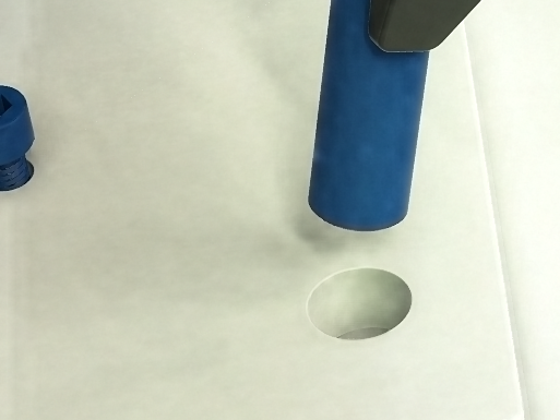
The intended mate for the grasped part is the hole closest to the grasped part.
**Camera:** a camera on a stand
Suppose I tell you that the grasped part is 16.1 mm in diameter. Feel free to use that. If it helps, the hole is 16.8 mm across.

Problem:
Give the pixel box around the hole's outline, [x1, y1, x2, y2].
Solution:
[308, 267, 411, 338]

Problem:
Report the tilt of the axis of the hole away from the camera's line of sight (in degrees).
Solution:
47

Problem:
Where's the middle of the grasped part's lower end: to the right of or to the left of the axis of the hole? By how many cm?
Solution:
0.19 cm right

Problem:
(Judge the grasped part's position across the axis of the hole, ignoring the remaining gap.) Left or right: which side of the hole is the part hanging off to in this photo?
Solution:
right

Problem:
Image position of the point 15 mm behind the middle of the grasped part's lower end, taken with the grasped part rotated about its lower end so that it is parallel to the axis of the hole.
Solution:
[347, 134]

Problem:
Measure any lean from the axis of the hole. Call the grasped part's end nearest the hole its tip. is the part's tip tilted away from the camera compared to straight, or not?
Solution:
no

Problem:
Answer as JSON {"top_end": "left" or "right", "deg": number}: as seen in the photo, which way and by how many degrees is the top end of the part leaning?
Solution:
{"top_end": "right", "deg": 13}

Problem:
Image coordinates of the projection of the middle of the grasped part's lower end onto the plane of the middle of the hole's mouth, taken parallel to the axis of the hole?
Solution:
[366, 269]

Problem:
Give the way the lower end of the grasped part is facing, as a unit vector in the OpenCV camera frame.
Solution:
[-0.14, 0.86, 0.49]

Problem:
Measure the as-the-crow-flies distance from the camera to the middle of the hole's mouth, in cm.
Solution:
43.7 cm

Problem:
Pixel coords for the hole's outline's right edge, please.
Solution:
[411, 294]

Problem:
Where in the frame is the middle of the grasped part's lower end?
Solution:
[357, 206]

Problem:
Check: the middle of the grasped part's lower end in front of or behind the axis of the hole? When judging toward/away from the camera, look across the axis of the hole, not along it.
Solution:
Behind

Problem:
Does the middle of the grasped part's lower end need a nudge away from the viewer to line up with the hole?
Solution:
No

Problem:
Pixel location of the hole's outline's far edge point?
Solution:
[354, 267]
